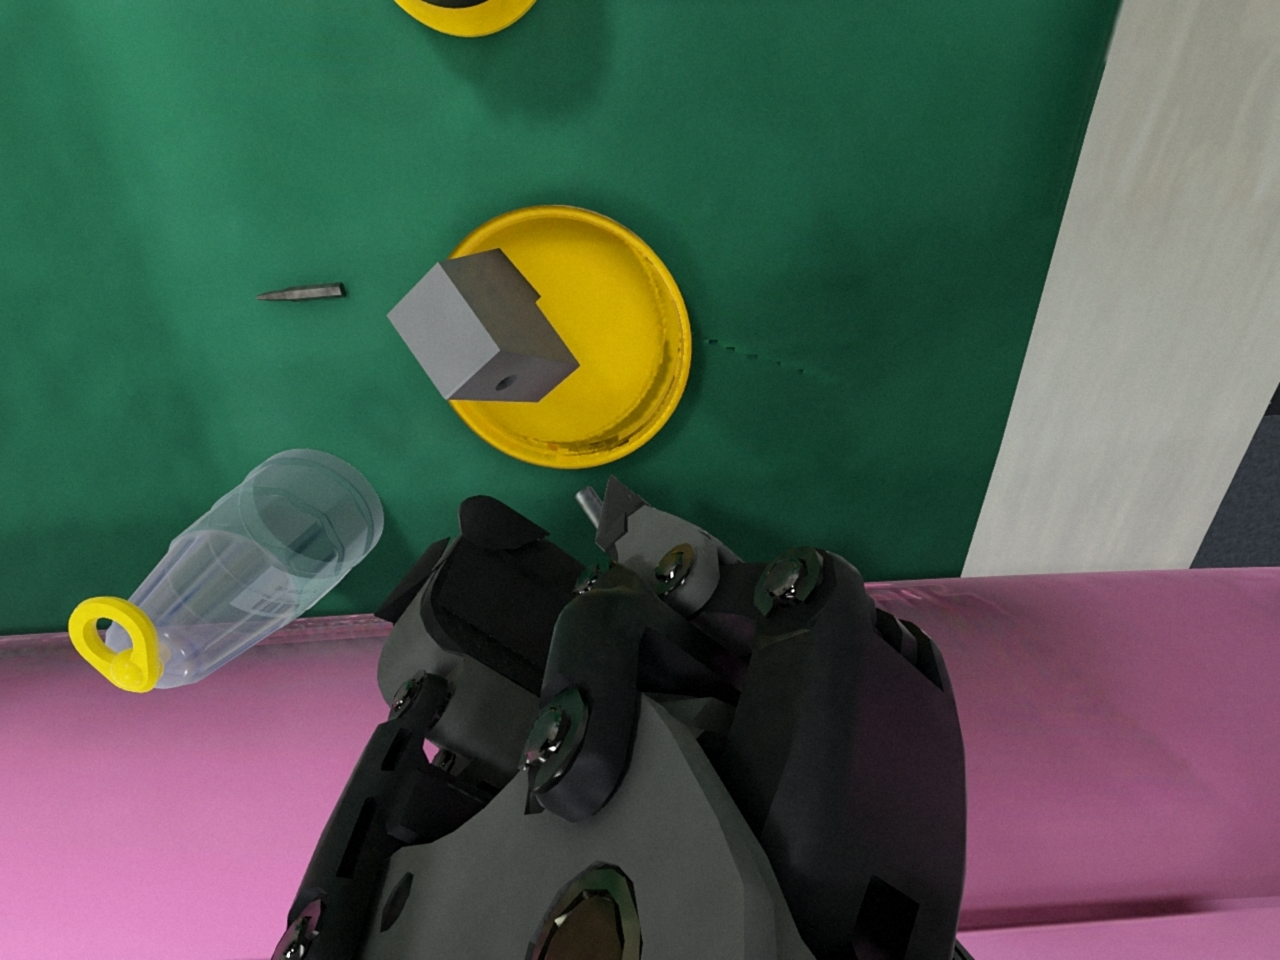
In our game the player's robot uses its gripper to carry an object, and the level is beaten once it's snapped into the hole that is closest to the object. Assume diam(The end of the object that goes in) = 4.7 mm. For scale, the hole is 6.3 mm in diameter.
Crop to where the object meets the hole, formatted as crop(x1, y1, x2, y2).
crop(470, 350, 680, 560)
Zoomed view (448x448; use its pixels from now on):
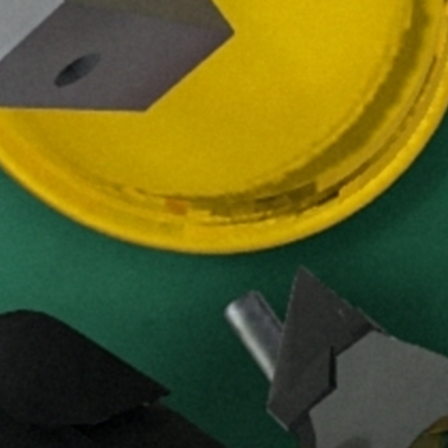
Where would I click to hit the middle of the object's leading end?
(239, 300)
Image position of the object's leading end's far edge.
(240, 302)
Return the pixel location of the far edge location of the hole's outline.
(83, 77)
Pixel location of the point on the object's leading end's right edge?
(256, 288)
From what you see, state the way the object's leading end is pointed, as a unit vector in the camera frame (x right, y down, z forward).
[-0.58, -0.81, 0.06]
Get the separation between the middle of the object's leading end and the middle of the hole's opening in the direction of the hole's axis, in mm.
33.0 mm
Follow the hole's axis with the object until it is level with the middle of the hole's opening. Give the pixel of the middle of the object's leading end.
(73, 66)
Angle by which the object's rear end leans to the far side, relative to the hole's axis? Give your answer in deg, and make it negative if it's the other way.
1
